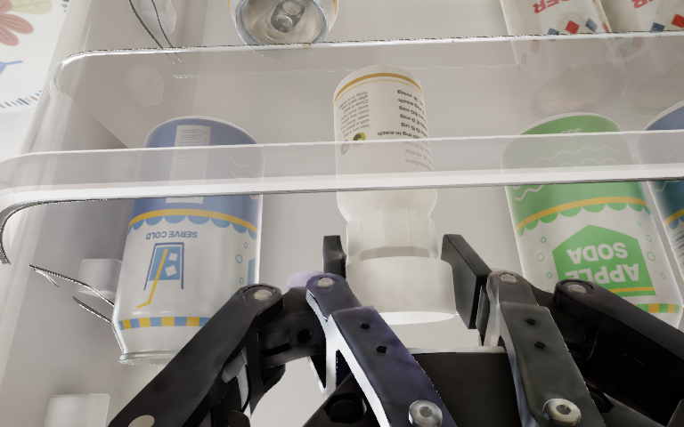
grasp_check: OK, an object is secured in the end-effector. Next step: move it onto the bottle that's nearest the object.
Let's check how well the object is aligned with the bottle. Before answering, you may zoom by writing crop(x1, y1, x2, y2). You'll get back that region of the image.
crop(270, 180, 470, 380)
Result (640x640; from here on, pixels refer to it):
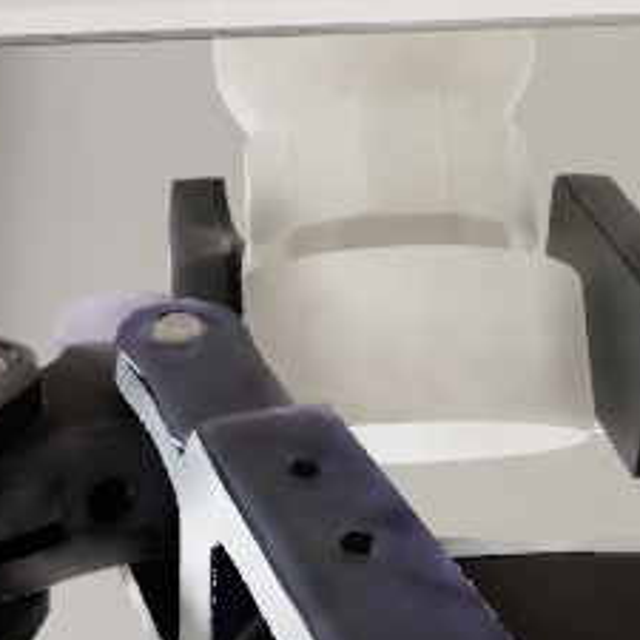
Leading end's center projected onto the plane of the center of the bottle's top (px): [391, 236]

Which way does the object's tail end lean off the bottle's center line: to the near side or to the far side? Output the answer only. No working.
Far side

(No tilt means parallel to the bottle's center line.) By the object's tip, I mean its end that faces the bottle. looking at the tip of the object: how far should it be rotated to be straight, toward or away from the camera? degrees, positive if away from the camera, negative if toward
+2°
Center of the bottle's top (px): [390, 256]
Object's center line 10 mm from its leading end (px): [401, 372]
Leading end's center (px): [396, 290]
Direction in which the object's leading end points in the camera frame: [-0.02, -0.93, 0.36]

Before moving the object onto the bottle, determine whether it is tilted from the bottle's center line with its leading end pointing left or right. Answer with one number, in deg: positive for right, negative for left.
1
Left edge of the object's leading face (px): [218, 300]

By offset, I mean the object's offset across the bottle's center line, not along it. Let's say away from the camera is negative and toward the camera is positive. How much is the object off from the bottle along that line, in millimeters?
+9.3 mm
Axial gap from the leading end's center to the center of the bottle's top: 7.0 mm
